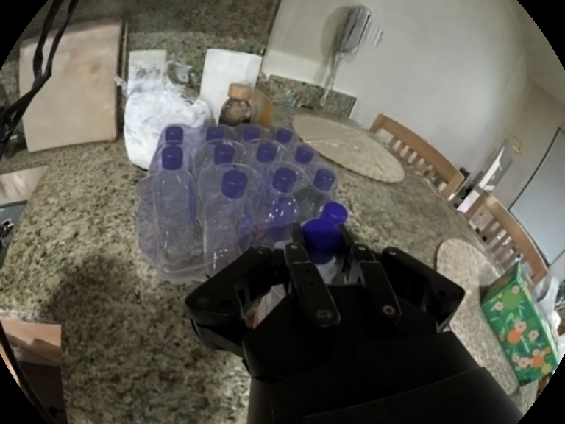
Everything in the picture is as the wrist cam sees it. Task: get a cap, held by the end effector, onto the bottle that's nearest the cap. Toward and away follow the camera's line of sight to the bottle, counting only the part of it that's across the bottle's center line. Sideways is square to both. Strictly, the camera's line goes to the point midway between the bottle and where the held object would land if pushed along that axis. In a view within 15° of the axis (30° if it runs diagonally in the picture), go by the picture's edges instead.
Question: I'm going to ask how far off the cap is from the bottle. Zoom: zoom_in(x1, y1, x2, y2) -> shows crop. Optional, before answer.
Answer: zoom_in(270, 200, 370, 300)
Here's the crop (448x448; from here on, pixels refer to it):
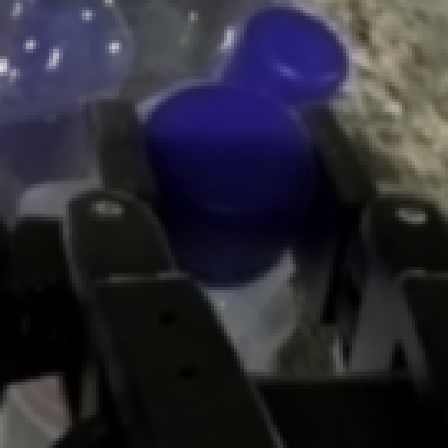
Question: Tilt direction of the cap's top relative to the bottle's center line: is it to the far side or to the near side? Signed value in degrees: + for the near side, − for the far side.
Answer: 10
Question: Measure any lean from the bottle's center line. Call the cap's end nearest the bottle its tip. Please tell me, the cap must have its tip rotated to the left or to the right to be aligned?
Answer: To the left.
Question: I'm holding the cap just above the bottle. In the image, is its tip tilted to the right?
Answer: Yes
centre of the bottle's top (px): x=242, y=296
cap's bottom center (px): x=209, y=217
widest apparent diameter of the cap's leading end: 169 px
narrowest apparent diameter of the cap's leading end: 136 px
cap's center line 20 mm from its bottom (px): x=230, y=143
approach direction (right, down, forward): [-0.27, 0.71, 0.65]
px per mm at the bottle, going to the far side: 4.0
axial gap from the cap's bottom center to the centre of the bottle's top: 17.5 mm
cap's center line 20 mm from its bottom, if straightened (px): x=257, y=141
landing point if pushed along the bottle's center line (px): x=172, y=274
